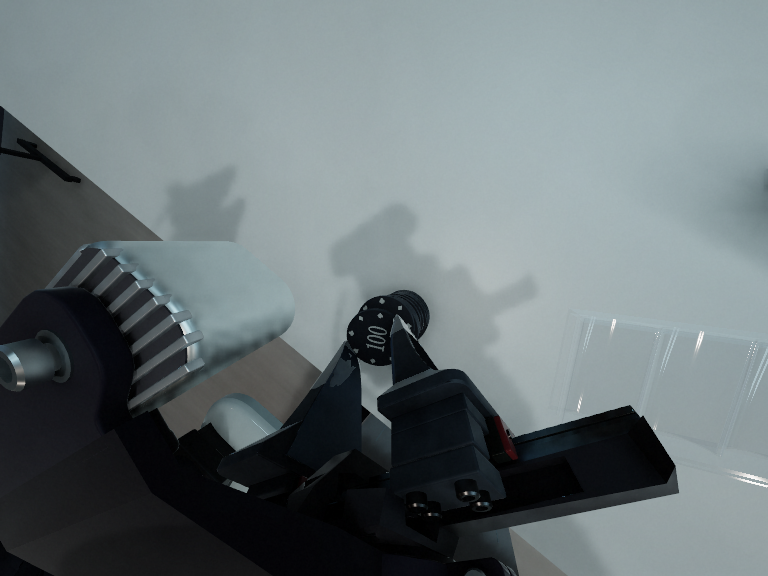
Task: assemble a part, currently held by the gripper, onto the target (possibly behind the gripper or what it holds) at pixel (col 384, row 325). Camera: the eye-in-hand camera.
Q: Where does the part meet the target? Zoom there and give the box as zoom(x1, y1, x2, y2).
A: zoom(320, 240, 470, 390)
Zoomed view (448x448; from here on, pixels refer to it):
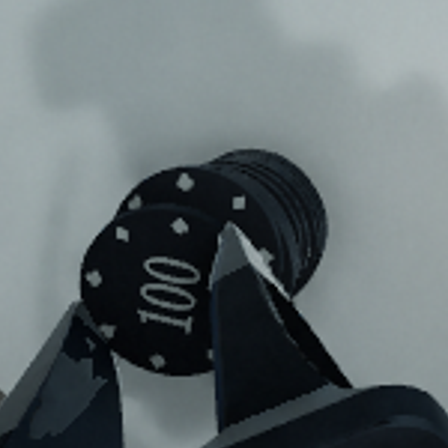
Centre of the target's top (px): (191, 256)
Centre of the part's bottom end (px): (171, 288)
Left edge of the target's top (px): (108, 248)
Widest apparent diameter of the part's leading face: 184 px
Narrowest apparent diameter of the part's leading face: 159 px
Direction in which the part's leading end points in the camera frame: [0.19, -0.31, 0.93]
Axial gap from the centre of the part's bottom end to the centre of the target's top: 4.9 mm
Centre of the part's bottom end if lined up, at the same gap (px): (183, 262)
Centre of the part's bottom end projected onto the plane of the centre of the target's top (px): (179, 281)

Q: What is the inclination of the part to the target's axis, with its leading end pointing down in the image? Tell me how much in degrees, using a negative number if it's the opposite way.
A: -9.8

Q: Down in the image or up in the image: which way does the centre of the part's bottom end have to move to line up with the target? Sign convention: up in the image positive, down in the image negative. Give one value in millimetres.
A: 5.9

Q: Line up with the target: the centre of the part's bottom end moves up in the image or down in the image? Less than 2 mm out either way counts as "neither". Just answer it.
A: Up

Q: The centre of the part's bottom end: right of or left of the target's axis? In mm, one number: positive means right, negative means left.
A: -2.7

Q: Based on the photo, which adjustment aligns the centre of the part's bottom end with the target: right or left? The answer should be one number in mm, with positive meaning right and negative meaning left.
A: 2.7
